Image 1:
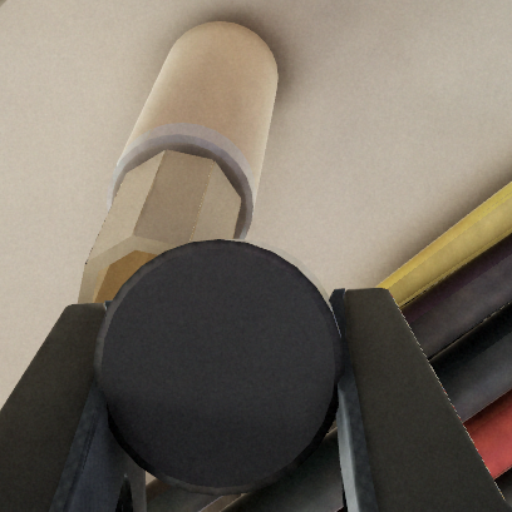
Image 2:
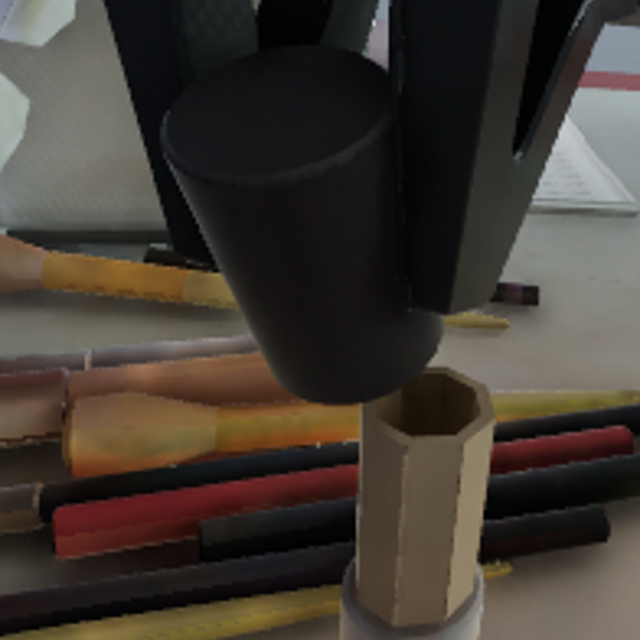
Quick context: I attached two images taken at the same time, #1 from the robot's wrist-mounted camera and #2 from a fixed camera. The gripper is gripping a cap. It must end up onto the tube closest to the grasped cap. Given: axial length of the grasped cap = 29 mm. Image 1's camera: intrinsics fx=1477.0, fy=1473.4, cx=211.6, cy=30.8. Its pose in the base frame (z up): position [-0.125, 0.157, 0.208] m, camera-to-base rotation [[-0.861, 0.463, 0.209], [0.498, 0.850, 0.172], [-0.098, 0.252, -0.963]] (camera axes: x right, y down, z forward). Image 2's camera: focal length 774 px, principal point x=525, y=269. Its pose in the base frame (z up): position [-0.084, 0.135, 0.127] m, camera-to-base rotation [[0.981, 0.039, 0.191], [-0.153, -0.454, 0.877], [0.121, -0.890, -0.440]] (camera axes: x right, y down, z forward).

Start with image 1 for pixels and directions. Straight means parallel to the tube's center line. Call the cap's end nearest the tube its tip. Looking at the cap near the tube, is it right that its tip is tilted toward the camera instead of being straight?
No

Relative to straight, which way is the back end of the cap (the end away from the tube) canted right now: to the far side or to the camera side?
Camera side
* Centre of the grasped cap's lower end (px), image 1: x=238, y=340
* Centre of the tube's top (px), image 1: x=146, y=304
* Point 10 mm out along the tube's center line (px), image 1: x=130, y=352
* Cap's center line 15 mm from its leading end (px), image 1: x=229, y=352
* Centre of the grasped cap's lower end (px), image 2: x=356, y=334
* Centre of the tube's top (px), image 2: x=428, y=403
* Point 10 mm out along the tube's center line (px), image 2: x=435, y=320
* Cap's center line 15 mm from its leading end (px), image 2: x=322, y=232
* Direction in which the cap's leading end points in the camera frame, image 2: [0.04, 0.68, 0.73]
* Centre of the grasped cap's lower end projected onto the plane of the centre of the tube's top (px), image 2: x=355, y=372
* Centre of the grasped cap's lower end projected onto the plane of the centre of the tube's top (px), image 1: x=242, y=317

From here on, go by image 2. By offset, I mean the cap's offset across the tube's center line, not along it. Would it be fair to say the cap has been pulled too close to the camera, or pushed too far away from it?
pushed

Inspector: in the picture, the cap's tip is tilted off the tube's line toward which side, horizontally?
Right
